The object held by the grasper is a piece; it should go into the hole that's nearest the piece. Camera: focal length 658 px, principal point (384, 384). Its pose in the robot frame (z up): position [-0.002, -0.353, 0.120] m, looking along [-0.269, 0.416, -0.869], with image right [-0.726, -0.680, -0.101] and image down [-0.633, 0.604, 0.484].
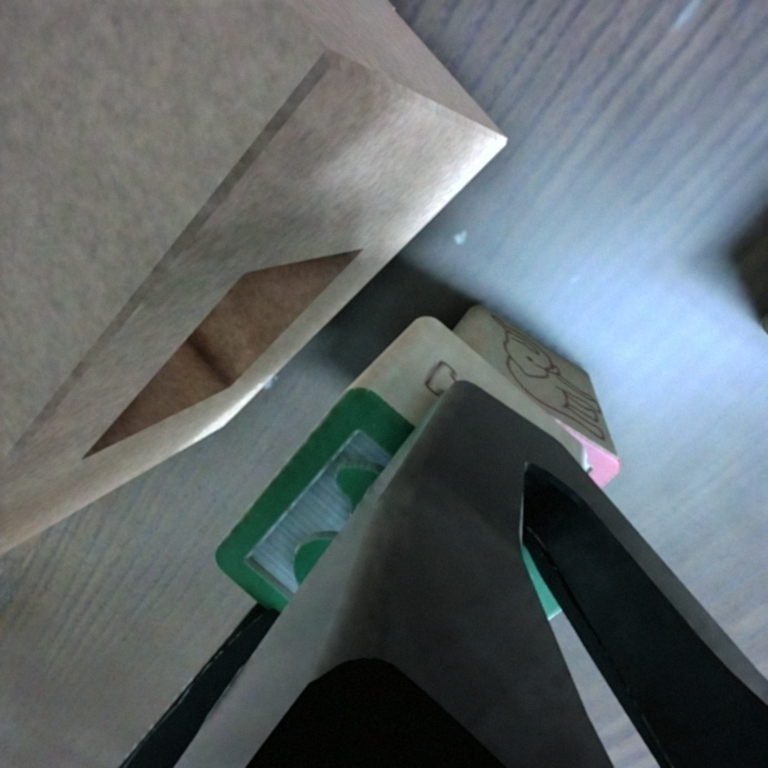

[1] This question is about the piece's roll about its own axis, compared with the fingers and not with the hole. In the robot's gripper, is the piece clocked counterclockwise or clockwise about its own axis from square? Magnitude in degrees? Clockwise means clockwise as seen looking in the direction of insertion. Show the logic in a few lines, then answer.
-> Across its leading end, its midline runs from (264, 496) to (394, 338)
Square in the fingers, that would run from (263, 496) to (395, 338)
So it's rolled about 1° counterclockwise
So: counterclockwise, 1 degree

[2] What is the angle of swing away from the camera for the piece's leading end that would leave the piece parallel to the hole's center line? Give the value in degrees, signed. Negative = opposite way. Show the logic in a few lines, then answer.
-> If it were straight, the piece would be seen about 88° from end-on
It's seen about 88° from end-on
Its rear end leans 88 - 88 = 0°
So: 0

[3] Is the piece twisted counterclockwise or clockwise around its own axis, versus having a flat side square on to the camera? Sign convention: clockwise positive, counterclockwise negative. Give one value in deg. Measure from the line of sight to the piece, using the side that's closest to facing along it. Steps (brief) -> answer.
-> Across its leading end, its midline runs from (264, 496) to (394, 338)
Square to the camera, that would run from (245, 515) to (400, 334)
So it's rolled about 32° counterclockwise
So: -32

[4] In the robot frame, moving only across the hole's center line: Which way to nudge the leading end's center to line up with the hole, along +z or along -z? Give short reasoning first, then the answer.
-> Move right ≈ -1.9 mm, along [-0.17, -0.85, -0.49]
Move farther from the camera ≈ -1.8 mm, along [-0.27, 0.52, -0.81]
z: -1.9 × -0.49 + -1.8 × -0.81 = 2.4 mm
So: +z

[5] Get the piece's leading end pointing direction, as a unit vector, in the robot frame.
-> [0.96, 0.13, -0.24]

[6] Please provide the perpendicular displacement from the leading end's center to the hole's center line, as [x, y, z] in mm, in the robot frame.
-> [0.8, 0.7, 2.4]

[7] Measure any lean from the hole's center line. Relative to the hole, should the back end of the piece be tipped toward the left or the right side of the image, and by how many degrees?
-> Toward the left side, 8 degrees

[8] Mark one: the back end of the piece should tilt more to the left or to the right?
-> left

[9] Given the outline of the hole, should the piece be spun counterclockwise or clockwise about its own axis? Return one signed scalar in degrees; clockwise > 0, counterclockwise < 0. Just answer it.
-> 1

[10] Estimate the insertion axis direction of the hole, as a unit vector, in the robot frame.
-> [0.95, 0.00, -0.32]

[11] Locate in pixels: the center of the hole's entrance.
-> (235, 344)

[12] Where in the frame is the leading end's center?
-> (324, 423)

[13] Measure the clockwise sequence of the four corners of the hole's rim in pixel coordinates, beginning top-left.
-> (244, 272), (365, 247), (229, 387), (78, 461)

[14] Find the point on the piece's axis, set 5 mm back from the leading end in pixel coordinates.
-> (355, 449)

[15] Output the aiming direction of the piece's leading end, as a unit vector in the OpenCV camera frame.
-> [-0.76, -0.65, 0.00]

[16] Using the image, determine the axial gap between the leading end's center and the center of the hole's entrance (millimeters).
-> 14.3 mm

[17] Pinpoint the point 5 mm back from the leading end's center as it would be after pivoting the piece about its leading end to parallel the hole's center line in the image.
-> (350, 453)

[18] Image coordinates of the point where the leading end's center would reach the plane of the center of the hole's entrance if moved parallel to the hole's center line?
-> (249, 336)

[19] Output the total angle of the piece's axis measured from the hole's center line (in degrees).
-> 8 degrees

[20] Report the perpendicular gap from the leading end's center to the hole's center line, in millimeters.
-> 2.7 mm
